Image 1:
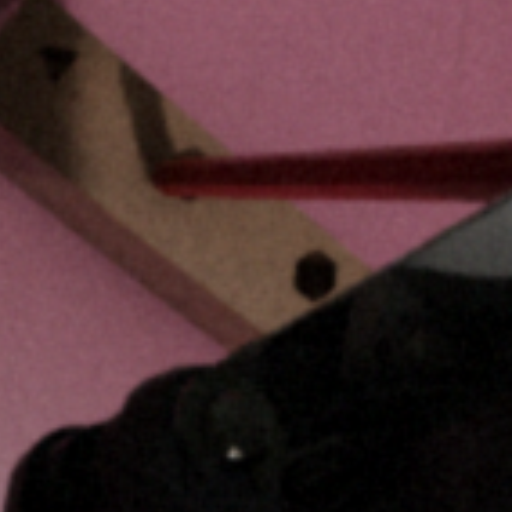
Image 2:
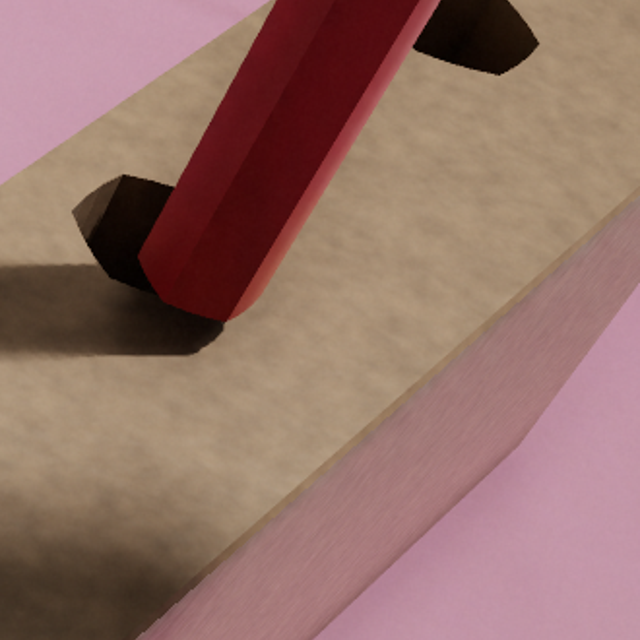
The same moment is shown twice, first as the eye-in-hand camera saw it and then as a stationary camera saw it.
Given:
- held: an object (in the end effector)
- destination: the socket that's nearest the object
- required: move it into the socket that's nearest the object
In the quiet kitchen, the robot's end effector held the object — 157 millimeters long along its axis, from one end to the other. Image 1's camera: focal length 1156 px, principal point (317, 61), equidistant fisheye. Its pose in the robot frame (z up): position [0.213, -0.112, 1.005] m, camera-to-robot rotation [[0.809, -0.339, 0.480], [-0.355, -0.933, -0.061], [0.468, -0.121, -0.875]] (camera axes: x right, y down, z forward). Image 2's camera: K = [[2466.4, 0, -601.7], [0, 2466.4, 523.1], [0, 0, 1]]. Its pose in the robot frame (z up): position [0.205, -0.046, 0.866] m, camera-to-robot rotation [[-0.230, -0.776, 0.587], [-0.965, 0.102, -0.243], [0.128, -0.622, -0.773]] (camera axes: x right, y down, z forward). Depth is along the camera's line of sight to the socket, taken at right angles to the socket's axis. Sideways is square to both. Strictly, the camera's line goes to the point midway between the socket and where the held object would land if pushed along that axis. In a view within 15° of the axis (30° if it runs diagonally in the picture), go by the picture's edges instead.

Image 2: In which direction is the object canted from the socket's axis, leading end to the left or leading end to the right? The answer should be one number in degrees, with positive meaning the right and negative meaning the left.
-1
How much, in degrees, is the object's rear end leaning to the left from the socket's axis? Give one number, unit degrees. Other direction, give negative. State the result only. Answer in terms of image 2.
-1
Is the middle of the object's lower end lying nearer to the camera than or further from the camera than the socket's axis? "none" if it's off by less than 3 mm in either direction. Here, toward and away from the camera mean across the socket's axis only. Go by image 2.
nearer
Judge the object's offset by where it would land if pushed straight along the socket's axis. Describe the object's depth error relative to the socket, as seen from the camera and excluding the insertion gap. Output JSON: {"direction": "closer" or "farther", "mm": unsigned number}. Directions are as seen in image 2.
{"direction": "closer", "mm": 5.9}
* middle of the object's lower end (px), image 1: (168, 177)
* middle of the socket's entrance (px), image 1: (190, 174)
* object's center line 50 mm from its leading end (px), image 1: (263, 176)
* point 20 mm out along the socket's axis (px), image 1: (224, 170)
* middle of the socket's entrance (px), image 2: (162, 238)
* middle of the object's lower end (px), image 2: (199, 275)
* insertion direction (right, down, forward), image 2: [-0.13, 0.62, 0.77]
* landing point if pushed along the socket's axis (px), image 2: (180, 309)
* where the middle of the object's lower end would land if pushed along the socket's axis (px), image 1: (164, 178)
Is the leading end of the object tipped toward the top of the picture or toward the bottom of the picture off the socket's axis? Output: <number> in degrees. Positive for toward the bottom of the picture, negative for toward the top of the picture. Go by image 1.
-1
